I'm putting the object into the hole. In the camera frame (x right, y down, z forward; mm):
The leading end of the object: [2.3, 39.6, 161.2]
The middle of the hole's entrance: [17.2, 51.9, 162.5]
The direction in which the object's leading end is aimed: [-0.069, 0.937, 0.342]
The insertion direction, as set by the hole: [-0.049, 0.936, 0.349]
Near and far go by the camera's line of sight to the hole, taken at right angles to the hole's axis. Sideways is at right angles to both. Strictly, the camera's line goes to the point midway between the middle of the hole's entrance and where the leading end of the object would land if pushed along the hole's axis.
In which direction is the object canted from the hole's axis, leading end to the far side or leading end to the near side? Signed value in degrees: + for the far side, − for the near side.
-0.5
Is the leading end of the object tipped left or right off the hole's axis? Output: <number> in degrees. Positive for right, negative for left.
-1.1
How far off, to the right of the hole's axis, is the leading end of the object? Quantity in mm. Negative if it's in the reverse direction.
-15.7
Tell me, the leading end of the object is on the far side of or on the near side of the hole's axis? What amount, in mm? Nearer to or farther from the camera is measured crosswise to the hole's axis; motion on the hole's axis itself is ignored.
Far side, 1.4 mm
